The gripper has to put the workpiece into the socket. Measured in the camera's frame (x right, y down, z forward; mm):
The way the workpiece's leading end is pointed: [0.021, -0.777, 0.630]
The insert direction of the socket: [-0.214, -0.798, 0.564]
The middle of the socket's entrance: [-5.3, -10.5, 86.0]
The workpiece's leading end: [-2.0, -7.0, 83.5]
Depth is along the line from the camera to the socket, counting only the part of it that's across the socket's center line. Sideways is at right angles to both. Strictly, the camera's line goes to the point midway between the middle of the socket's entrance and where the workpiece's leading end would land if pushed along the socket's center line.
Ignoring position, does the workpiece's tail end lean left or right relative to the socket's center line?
Left
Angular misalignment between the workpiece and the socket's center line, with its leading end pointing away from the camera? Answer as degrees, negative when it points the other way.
6
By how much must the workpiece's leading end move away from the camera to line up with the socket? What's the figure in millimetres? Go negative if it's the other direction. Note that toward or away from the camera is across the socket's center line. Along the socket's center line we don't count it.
0
